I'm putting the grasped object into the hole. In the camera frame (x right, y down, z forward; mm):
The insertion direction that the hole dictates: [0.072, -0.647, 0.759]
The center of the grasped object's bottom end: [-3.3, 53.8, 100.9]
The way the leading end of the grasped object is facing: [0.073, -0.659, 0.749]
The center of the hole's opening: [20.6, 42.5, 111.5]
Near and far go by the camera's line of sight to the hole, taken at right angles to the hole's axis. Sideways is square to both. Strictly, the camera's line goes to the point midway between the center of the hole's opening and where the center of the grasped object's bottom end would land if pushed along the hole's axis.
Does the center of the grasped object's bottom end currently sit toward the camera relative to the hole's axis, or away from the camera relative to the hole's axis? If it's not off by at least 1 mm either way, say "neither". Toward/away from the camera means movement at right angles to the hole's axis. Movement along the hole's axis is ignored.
neither
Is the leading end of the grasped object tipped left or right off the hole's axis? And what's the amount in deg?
0°
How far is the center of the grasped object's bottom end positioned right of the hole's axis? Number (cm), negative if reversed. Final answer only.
-2.28
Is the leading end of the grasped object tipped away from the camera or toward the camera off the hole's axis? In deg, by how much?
toward, 1°
